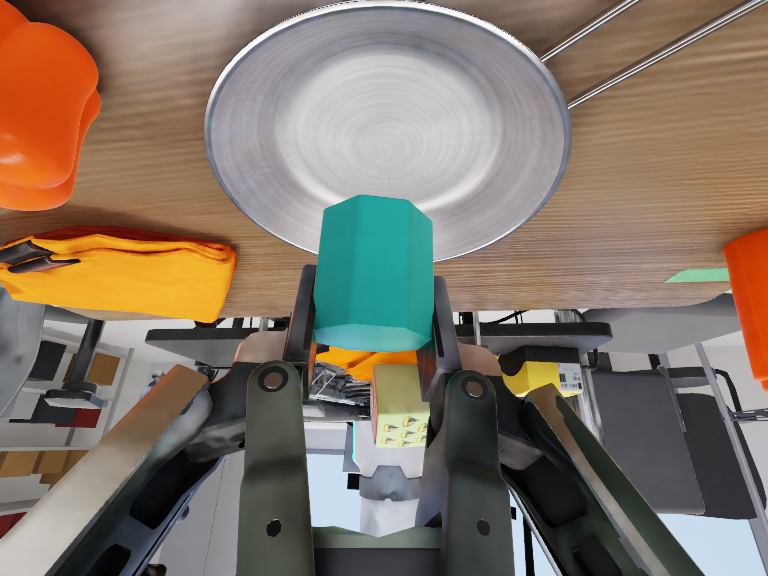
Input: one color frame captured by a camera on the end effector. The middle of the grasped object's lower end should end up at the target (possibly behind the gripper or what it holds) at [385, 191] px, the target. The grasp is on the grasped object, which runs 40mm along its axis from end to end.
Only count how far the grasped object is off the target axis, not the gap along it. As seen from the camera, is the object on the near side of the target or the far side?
near
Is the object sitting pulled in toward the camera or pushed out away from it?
Pulled in toward the camera, 11.7 mm.
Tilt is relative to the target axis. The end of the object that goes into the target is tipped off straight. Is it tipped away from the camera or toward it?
toward
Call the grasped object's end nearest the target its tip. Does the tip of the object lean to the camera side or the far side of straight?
It leans to the camera side, by 3°.
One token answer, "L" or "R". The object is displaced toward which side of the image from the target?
L
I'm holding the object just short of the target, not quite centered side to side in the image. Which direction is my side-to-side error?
Leftward.
